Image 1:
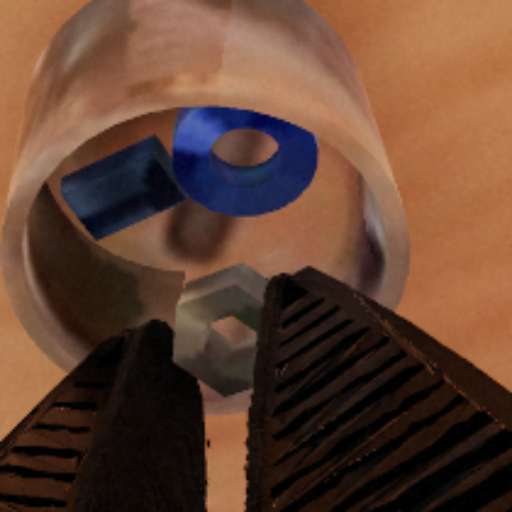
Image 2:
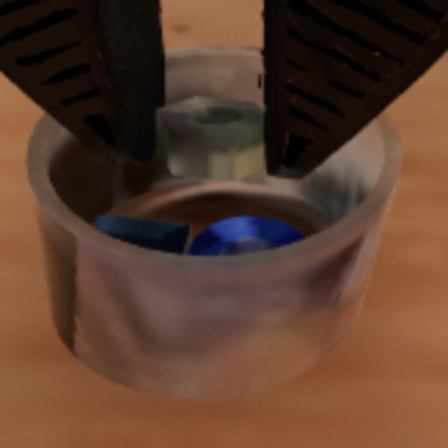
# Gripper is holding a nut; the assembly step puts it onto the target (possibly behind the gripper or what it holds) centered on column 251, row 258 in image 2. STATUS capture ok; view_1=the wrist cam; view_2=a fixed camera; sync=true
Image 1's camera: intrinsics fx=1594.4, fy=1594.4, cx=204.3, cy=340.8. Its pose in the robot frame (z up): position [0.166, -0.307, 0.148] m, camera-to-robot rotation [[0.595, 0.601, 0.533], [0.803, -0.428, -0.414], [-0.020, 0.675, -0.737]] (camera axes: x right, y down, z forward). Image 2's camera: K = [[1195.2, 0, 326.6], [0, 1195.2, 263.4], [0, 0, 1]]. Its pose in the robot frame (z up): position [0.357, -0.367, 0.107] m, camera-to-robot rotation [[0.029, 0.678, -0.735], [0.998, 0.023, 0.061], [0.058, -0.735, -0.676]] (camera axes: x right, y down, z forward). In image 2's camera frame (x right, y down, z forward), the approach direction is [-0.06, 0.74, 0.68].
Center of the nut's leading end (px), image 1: (237, 318)
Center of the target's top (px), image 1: (244, 159)
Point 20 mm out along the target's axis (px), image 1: (244, 278)
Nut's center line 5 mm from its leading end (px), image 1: (229, 342)
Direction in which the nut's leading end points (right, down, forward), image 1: [0.17, -0.48, 0.86]
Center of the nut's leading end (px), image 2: (214, 159)
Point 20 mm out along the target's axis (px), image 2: (254, 125)
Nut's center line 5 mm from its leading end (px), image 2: (215, 115)
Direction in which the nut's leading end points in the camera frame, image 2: [-0.06, 0.89, 0.44]
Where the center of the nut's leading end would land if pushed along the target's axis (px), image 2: (215, 284)
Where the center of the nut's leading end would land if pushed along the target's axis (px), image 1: (238, 205)

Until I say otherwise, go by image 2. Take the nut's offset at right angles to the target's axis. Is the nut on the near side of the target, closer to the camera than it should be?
Yes

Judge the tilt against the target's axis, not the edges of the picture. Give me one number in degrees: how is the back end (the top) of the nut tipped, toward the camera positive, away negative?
-16°

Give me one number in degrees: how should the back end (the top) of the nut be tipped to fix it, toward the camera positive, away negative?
+16°

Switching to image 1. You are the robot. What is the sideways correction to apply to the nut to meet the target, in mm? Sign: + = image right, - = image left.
+0.7 mm

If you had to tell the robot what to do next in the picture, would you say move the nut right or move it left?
I'd say move it right.

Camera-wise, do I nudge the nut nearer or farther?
nearer

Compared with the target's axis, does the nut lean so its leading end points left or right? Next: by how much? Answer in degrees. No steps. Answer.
Right, 9°

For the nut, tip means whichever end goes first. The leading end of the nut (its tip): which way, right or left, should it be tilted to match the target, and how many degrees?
Left, 9°
